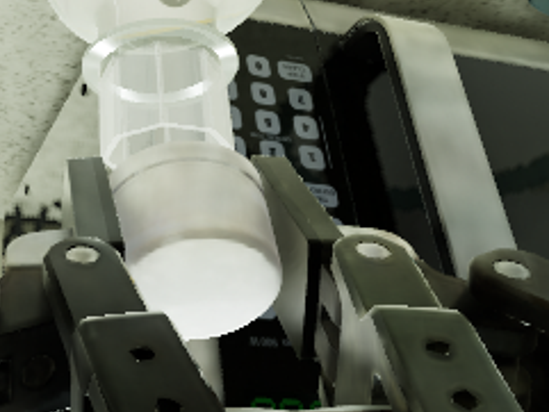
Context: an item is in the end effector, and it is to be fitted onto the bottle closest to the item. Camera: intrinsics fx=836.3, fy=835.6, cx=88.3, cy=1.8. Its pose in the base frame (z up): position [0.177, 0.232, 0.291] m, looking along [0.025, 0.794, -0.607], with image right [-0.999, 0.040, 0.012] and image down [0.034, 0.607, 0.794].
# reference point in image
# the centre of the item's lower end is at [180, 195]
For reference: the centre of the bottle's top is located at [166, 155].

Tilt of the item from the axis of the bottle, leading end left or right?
left
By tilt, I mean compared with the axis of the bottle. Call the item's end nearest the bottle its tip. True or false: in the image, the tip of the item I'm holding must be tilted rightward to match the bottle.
True
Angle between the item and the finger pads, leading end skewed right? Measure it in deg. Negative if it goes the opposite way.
1
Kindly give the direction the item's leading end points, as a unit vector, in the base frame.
[0.05, 0.27, -0.96]
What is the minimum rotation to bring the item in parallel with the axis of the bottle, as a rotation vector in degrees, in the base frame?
[-16, 3, 0]
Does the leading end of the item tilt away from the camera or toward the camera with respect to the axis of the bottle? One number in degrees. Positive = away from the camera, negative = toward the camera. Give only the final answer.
16
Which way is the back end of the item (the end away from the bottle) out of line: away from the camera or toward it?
Toward it
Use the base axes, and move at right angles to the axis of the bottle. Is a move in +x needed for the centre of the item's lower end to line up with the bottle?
yes
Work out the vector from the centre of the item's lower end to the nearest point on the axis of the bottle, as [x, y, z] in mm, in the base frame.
[2.2, -2.9, 0.0]
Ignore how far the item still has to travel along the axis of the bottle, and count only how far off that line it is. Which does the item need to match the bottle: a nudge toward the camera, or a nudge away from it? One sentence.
It needs a nudge toward the camera.
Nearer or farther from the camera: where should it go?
nearer
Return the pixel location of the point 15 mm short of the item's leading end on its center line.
[191, 259]
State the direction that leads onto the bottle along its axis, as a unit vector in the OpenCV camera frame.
[-0.01, -0.79, 0.61]
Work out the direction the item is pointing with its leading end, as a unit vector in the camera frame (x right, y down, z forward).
[-0.05, -0.59, 0.80]
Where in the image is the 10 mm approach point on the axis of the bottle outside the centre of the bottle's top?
[170, 202]
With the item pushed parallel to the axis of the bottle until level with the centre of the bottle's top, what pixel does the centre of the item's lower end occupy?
[177, 161]
